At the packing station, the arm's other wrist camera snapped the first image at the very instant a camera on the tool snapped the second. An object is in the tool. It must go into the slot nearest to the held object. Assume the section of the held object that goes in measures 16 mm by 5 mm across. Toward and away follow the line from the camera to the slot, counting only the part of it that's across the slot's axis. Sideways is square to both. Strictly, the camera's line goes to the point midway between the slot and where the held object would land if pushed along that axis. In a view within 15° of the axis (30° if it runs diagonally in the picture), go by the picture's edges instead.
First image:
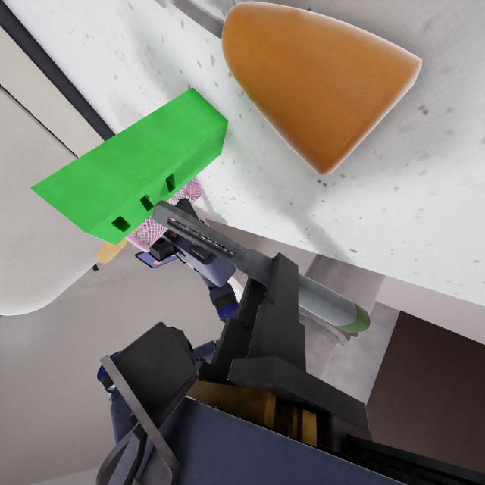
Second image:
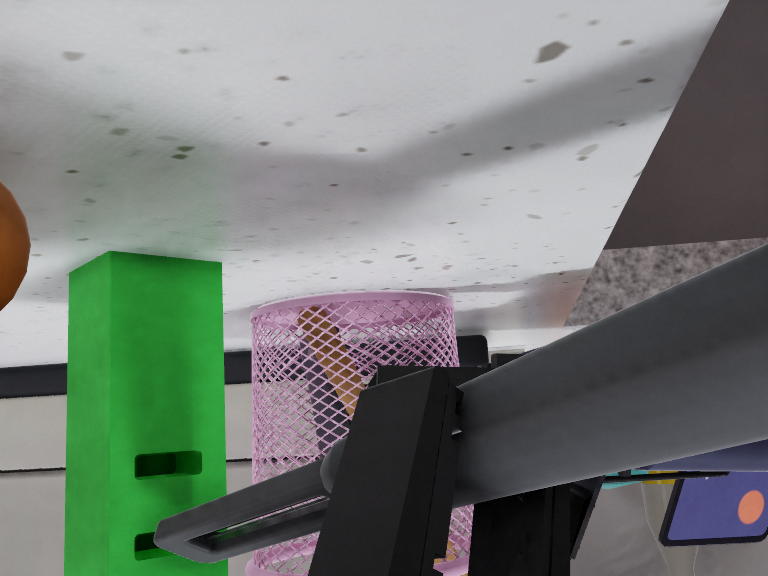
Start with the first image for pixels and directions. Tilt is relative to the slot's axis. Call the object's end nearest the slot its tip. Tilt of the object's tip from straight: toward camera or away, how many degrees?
Toward, 10°
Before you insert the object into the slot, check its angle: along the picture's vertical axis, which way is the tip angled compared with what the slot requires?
Down
